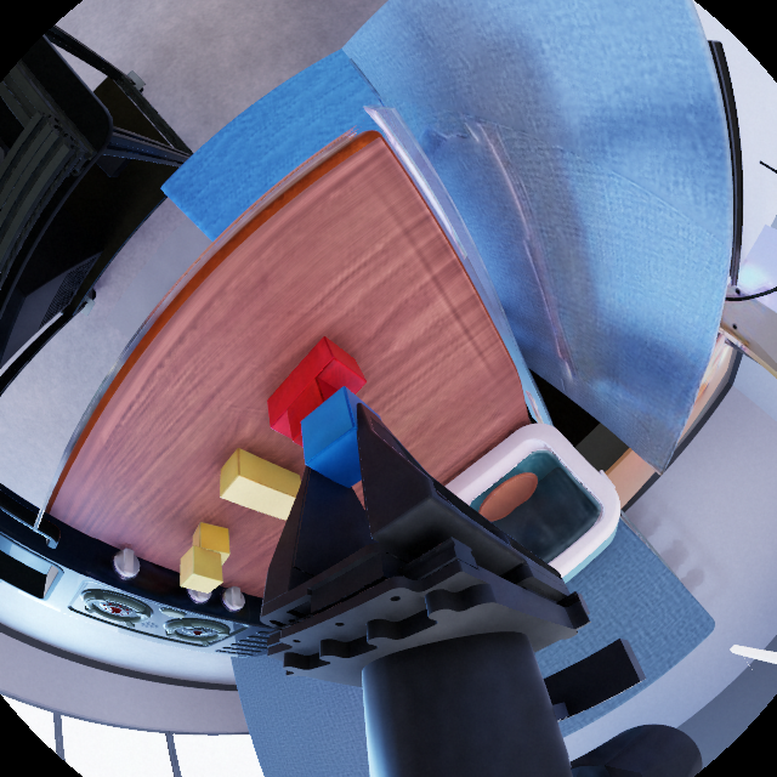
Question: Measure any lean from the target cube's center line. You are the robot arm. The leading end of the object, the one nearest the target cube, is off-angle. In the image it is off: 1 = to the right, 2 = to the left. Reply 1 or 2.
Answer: 1
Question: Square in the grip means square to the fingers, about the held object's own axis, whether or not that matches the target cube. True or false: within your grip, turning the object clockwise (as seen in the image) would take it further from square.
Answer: True
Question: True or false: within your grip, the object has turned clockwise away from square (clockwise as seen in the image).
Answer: True
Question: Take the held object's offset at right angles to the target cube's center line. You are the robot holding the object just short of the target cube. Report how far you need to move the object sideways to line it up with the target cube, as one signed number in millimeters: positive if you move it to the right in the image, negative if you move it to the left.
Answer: -8.4 mm
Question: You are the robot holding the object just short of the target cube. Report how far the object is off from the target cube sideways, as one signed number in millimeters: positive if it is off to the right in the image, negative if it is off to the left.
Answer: +8.4 mm
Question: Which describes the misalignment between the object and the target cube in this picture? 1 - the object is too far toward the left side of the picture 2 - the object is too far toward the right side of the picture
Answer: 2
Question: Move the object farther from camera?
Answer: Yes
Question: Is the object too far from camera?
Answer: No
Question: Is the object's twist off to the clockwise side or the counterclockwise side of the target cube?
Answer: clockwise
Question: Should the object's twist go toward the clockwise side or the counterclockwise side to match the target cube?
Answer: counterclockwise
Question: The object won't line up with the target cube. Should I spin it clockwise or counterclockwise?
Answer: Spin it 5° counterclockwise.
